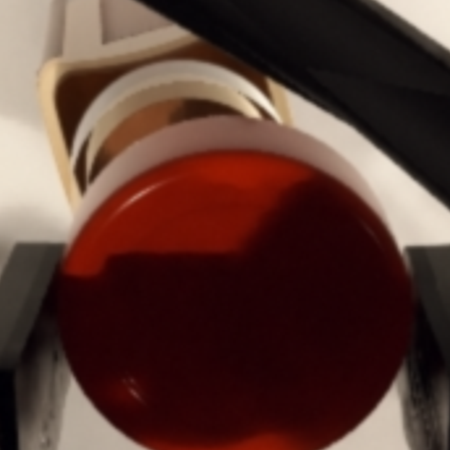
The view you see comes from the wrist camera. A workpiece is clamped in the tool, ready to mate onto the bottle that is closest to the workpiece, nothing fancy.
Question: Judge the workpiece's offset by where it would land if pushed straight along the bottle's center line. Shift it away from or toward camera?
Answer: Away

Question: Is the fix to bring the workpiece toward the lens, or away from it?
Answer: Away from the lens, 1 mm.

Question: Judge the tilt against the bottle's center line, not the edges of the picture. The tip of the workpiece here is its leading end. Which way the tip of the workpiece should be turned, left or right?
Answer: It should be turned to the left.

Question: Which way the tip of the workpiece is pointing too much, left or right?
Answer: It points too much to the right.

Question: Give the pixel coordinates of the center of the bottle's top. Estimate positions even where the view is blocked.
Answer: (188, 196)

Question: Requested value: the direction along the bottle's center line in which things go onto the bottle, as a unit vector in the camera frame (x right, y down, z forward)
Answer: [-0.06, -0.36, 0.93]

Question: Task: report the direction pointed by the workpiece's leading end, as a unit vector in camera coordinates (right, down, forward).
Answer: [0.01, -0.37, 0.93]

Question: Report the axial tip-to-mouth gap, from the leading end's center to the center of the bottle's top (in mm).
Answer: 36

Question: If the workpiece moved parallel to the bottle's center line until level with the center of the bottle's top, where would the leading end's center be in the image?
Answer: (207, 186)
